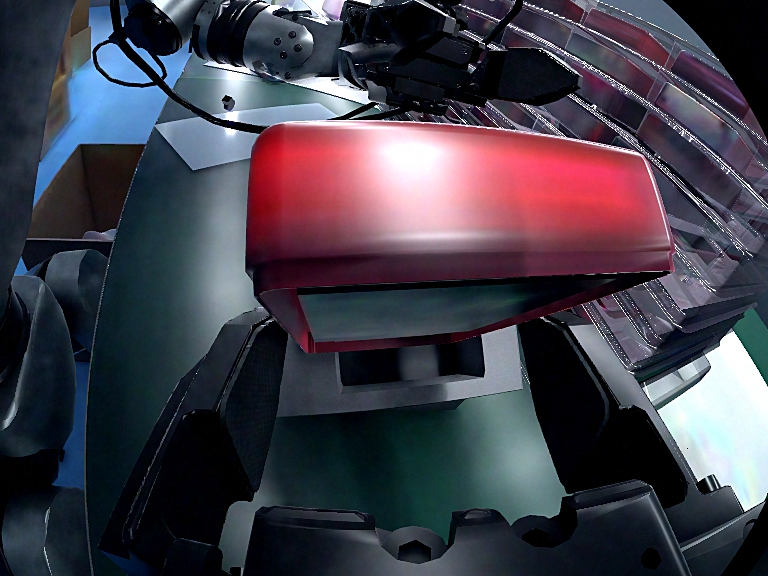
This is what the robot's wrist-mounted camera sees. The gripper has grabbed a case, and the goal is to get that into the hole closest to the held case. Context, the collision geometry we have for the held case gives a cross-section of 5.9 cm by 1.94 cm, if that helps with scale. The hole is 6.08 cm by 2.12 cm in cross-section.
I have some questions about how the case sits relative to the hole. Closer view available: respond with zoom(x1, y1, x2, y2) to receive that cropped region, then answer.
zoom(190, 110, 580, 500)
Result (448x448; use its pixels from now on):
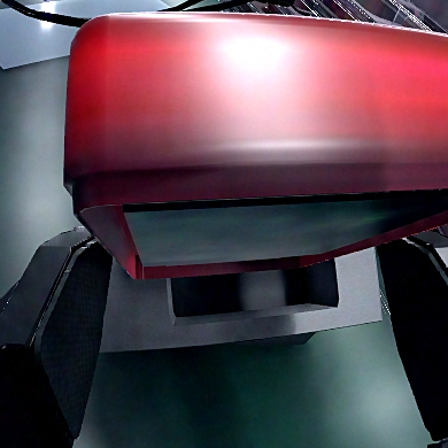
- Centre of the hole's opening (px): [254, 287]
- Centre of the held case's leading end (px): [216, 246]
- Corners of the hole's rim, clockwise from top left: [165, 265], [333, 249], [339, 307], [170, 326]
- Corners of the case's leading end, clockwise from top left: [132, 223], [292, 214], [298, 268], [135, 280]
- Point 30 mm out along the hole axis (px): [271, 288]
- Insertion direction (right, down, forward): [-0.08, 0.18, 0.98]
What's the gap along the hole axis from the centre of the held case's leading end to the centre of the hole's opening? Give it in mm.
Can't tell exactly when looking along the axis: about 0 to 14 mm. A look from the side would help.
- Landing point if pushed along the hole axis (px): [216, 247]
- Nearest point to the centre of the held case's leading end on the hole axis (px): [256, 288]
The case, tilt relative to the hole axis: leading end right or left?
Left
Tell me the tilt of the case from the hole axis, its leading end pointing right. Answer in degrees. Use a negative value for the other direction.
-3.8
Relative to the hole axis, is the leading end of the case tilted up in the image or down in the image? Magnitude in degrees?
2.6° down
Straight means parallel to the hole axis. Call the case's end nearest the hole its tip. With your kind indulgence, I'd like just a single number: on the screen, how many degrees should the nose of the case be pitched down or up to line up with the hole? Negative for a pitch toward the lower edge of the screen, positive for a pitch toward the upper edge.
+2.6°
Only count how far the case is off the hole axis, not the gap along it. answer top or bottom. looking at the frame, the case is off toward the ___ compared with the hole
top
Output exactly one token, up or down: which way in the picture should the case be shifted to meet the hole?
down
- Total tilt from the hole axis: 4.6°
